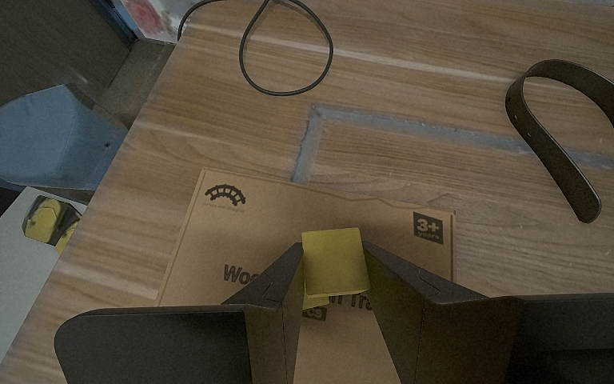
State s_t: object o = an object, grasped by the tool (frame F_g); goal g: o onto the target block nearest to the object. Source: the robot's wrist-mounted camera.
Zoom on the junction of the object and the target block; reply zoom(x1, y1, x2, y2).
zoom(250, 190, 410, 350)
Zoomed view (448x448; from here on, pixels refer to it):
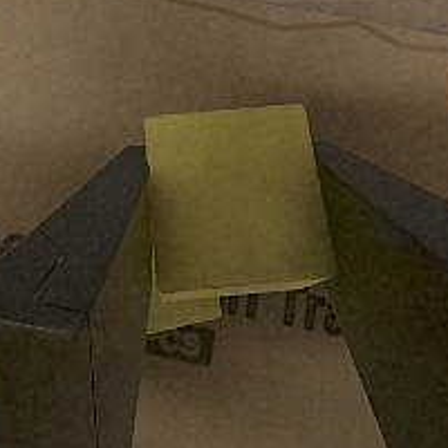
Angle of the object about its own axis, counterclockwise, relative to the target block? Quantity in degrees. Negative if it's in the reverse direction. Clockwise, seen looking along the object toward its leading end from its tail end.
-7
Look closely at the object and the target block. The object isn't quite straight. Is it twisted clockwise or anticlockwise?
clockwise
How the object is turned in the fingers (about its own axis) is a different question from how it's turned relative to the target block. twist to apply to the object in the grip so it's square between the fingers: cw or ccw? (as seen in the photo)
cw
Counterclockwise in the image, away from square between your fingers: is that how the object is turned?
Yes
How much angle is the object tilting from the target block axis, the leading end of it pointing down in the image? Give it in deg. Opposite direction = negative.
10
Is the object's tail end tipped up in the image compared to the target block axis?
Yes
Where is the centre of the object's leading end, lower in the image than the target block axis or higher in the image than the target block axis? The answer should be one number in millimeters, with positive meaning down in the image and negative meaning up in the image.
-10.0
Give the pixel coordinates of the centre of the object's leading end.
(222, 219)
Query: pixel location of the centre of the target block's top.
(150, 266)
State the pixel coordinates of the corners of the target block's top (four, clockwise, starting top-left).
(80, 217), (195, 191), (223, 318), (101, 346)
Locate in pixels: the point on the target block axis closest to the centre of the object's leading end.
(147, 278)
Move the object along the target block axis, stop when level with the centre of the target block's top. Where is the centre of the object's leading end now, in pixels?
(213, 216)
